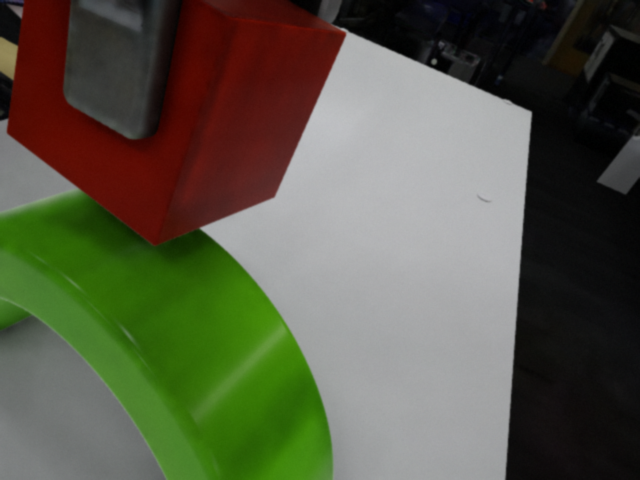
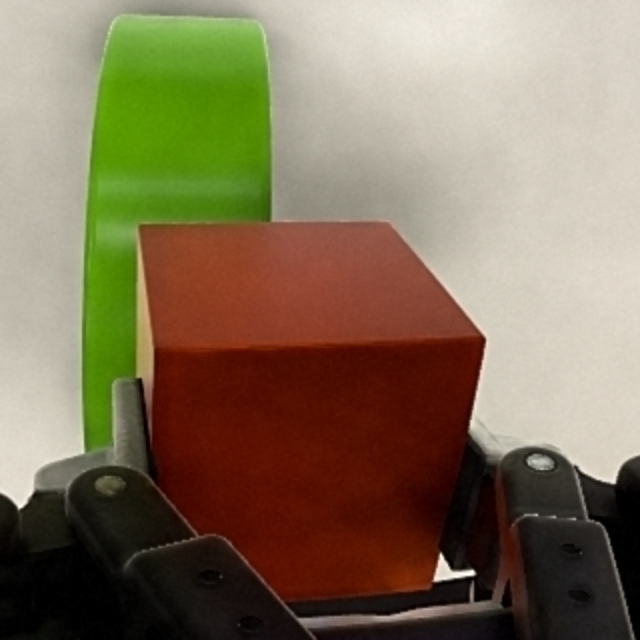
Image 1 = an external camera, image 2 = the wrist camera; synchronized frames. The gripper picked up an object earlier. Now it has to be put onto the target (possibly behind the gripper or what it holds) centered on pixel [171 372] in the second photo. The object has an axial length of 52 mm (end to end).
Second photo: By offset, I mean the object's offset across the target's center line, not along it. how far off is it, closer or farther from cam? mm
closer, 12.7 mm
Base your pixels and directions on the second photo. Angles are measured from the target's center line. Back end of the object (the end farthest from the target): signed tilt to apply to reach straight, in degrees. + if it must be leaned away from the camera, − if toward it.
-3°
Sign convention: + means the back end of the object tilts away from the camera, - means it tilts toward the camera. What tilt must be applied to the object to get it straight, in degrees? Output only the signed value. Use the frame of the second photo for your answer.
-3
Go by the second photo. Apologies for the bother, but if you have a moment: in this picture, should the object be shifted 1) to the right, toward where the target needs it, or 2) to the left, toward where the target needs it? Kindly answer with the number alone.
2
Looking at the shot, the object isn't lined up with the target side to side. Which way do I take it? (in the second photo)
Left
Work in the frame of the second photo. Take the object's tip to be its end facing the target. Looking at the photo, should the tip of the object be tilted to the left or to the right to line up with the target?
To the right.
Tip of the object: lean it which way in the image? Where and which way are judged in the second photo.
Right
